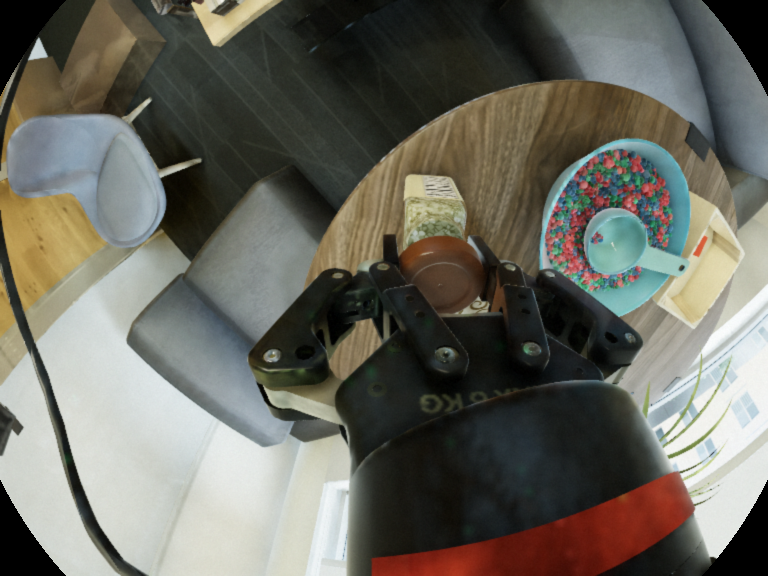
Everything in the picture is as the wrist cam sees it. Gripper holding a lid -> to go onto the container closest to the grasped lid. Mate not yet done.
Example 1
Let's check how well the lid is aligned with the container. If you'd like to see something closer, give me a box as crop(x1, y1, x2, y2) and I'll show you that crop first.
crop(390, 170, 530, 310)
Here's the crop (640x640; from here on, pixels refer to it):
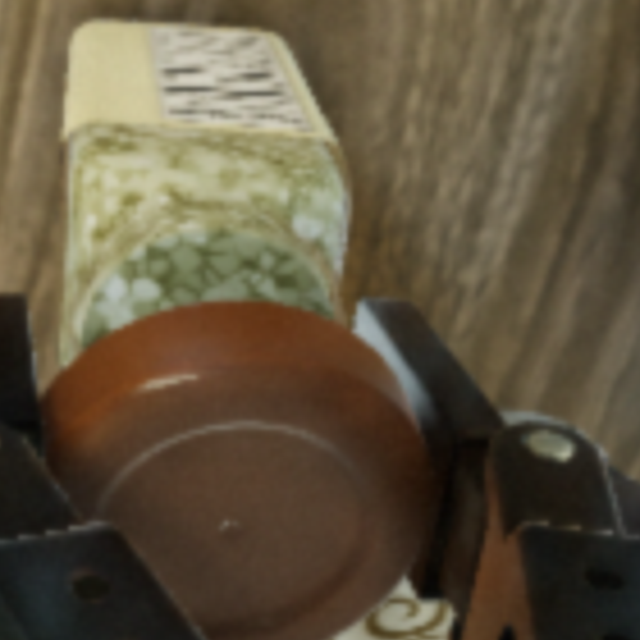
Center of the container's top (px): (209, 354)
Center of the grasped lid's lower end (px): (218, 466)
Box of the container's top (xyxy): [70, 224, 348, 473]
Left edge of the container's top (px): (69, 374)
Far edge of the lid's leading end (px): (235, 606)
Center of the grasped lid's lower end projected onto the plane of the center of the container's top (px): (202, 349)
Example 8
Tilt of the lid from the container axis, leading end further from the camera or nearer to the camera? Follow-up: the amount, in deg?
8° nearer
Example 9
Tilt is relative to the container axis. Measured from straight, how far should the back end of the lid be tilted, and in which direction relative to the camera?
8°, toward the camera
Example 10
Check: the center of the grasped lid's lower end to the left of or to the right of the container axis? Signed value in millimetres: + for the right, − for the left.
-1
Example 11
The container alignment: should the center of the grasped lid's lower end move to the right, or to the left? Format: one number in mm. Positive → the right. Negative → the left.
1
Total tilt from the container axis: 9°
